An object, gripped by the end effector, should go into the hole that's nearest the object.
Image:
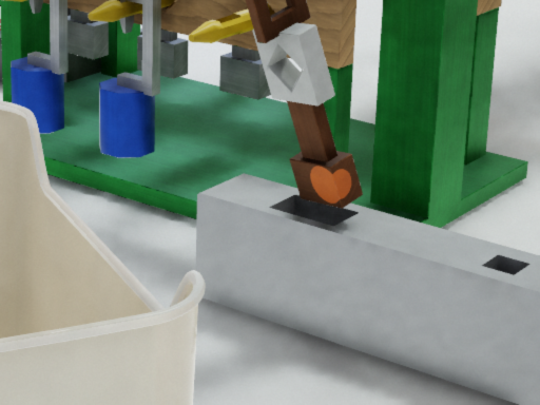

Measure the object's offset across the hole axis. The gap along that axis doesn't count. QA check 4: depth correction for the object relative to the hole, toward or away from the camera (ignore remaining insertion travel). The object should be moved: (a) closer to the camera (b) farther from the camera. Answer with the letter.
b
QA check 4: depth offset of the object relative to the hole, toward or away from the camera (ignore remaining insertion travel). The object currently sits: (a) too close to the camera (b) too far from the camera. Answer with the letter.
a
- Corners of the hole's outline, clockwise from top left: [268, 207], [295, 194], [359, 212], [333, 226]
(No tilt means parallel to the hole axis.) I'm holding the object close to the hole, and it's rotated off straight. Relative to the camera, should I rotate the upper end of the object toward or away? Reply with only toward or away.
away
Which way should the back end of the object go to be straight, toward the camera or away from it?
Away from the camera, by 5°.
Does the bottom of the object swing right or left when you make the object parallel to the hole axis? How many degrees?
17° left
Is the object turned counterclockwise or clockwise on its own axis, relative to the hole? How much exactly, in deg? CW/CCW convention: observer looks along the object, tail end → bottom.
13° clockwise
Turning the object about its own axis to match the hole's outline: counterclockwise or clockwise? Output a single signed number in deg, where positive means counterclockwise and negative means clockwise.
13
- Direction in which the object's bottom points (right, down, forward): [0.26, 0.87, 0.41]
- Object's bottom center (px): [331, 197]
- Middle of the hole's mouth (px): [313, 209]
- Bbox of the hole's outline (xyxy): [268, 194, 359, 226]
